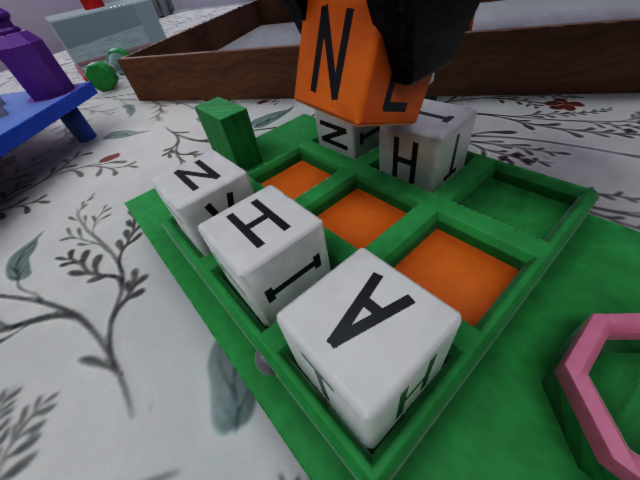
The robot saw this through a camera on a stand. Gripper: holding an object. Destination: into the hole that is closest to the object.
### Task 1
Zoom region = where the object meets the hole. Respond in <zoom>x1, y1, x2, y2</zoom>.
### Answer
<zoom>180, 20, 520, 360</zoom>
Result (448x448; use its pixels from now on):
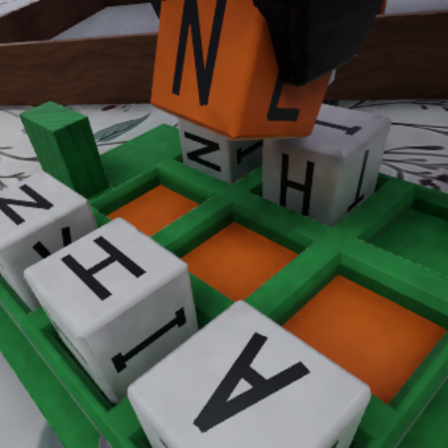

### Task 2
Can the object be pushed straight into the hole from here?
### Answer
No. Swing the object's back end 16.3° to the left and 13.0° toward the viewer, pivoting on its leading end. Then slide it straight in.
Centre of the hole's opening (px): (235, 245)
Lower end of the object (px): (230, 123)
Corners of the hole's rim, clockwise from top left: (159, 250), (232, 201), (314, 240), (238, 303)
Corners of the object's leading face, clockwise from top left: (146, 106), (228, 109), (312, 139), (232, 142)
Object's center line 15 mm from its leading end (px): (254, 13)
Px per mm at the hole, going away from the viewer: 3.0

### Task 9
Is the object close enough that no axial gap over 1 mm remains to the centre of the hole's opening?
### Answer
No
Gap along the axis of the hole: 26.3 mm
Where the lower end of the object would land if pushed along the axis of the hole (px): (235, 245)
